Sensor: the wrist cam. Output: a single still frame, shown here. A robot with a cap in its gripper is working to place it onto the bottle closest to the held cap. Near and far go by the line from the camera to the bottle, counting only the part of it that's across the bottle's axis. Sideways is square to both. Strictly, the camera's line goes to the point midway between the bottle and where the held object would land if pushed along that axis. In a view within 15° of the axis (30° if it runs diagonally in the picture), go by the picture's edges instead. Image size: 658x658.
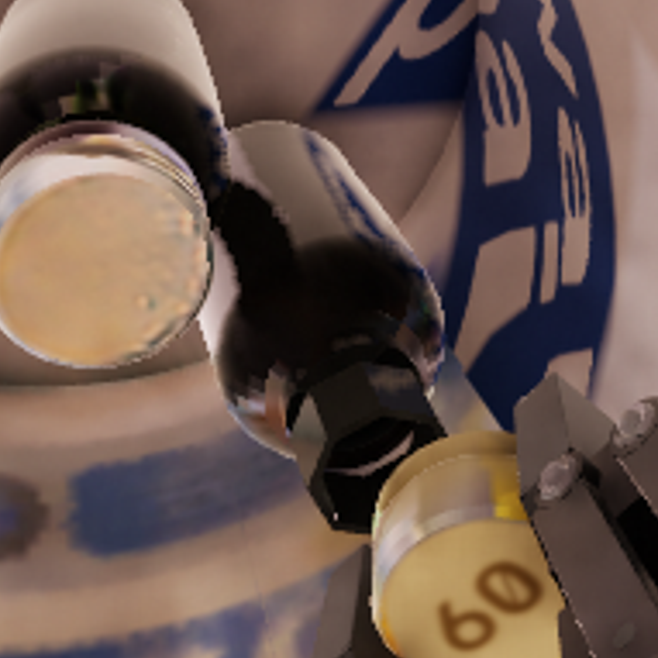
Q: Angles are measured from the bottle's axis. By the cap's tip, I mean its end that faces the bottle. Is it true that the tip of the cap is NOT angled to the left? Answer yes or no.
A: yes
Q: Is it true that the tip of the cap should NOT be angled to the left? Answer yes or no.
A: no
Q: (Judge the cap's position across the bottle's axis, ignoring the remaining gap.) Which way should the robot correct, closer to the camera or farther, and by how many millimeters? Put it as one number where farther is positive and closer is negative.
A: +3 mm
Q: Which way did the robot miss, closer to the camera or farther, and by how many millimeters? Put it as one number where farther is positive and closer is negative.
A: -3 mm
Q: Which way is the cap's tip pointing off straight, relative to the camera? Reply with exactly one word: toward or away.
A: away
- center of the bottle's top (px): [384, 474]
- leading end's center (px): [483, 517]
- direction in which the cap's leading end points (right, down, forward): [-0.01, -0.38, 0.93]
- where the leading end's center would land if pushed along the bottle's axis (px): [433, 428]
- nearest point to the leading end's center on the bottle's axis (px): [427, 568]
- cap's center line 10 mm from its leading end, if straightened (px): [511, 567]
